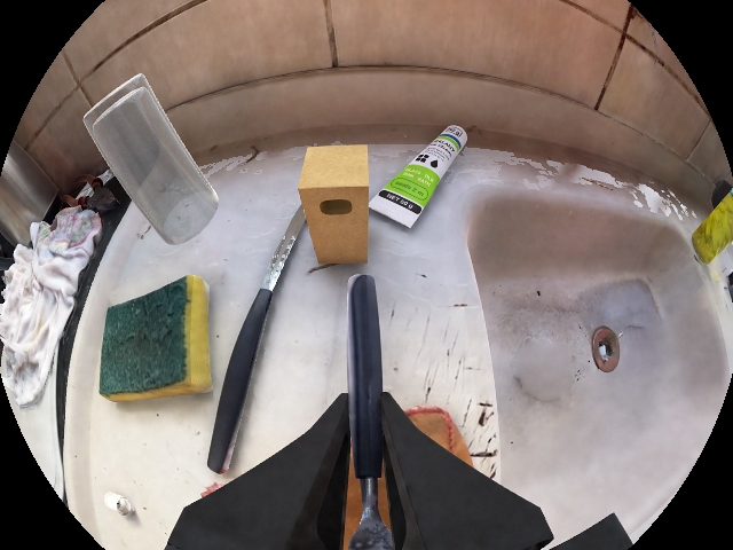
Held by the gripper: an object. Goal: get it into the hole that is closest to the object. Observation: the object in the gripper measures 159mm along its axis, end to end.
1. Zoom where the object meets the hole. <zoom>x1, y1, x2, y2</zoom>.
<zoom>210, 110, 490, 390</zoom>
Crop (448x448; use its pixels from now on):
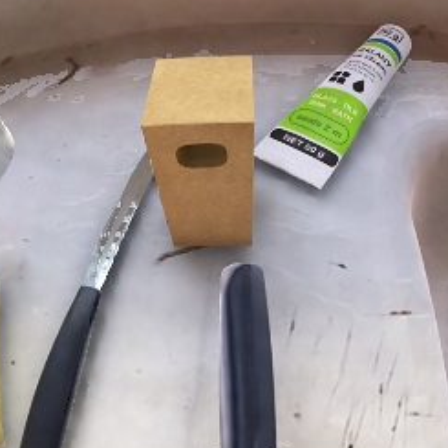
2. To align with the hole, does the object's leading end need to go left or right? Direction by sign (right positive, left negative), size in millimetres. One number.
-12.9
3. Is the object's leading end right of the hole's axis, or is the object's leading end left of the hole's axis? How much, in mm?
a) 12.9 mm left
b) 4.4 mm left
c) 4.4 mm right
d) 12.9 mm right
d
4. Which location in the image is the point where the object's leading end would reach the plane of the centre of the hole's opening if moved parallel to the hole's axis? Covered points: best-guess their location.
(241, 181)
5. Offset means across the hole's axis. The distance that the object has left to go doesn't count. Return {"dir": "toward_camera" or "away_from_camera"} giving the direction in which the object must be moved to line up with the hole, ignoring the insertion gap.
{"dir": "toward_camera"}
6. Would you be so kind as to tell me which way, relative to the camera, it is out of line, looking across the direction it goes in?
Away from the camera
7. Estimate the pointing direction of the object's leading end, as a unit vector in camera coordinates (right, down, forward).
[-0.03, -0.87, 0.49]
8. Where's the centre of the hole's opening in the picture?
(201, 156)
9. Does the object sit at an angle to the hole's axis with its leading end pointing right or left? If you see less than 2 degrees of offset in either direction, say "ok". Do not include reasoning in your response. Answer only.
ok
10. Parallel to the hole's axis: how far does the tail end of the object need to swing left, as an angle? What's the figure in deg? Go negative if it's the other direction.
1
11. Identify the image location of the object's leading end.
(242, 265)
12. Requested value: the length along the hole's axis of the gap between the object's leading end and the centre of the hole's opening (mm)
31.4
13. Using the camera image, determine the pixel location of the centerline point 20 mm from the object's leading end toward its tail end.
(244, 330)
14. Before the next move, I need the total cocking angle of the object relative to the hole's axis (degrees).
1
